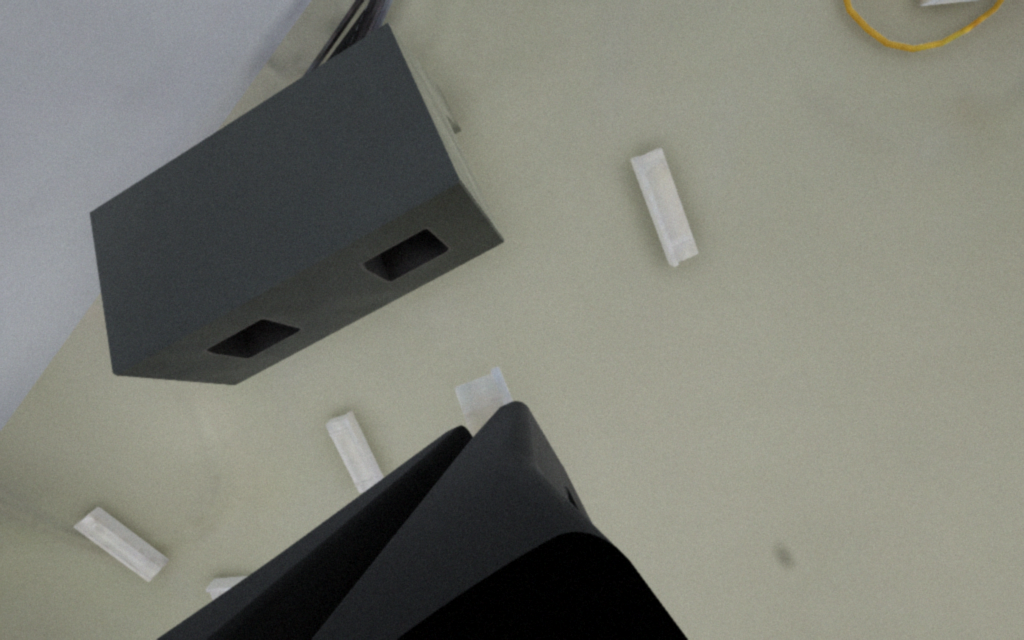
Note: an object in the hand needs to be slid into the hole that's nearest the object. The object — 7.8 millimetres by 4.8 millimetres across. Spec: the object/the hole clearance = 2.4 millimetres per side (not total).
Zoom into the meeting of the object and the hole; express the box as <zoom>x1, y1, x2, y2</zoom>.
<zoom>250, 170, 530, 450</zoom>
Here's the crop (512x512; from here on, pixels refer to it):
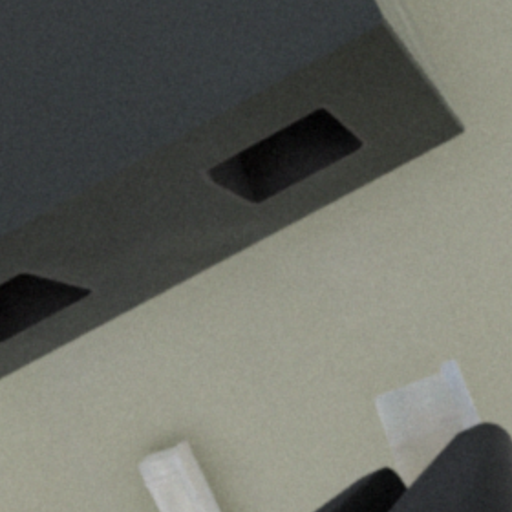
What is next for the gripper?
Roll the object 19° counterclockwise, as seen from its tail end. Move the object 3.3 mm left and 3.9 mm towards the camera. Then guide it straight in.
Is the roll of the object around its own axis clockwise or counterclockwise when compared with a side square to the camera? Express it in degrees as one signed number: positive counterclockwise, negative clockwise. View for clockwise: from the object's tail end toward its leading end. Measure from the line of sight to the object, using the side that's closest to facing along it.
-3
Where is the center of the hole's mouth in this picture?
[286, 159]
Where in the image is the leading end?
[413, 380]
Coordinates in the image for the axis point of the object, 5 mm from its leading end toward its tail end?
[434, 432]
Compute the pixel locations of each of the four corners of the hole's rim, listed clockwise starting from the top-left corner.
[200, 174], [322, 106], [365, 145], [255, 205]
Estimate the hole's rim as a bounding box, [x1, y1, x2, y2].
[200, 106, 365, 205]
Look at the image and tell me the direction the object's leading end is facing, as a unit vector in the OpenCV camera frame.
[-0.38, -0.87, 0.33]
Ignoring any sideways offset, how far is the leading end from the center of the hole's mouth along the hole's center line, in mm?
22.8 mm
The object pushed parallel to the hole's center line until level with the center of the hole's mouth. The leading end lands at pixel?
[327, 165]
